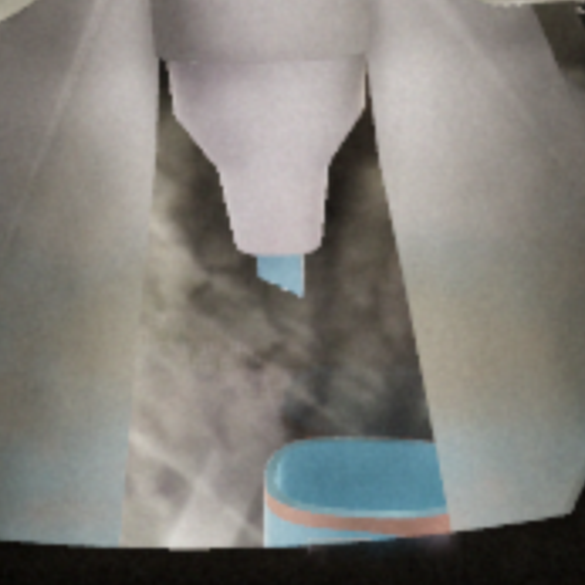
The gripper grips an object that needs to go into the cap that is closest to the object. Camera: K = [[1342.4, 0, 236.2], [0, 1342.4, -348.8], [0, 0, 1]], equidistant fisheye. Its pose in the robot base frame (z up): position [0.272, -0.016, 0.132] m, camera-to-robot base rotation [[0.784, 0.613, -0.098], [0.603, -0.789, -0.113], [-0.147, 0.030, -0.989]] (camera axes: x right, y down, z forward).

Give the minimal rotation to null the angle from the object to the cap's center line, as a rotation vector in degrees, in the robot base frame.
[0, 0, -4]

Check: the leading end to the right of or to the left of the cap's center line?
left

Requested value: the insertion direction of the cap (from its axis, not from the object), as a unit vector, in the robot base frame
[0.61, -0.79, 0.00]

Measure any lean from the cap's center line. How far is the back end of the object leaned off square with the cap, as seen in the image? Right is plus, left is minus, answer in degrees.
-4°

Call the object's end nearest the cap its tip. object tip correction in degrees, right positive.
-4
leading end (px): (290,292)
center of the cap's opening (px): (372,475)
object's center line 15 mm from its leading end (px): (282,161)
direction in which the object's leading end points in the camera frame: [0.07, 1.00, 0.02]
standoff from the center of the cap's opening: 24.1 mm
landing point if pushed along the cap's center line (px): (288,477)
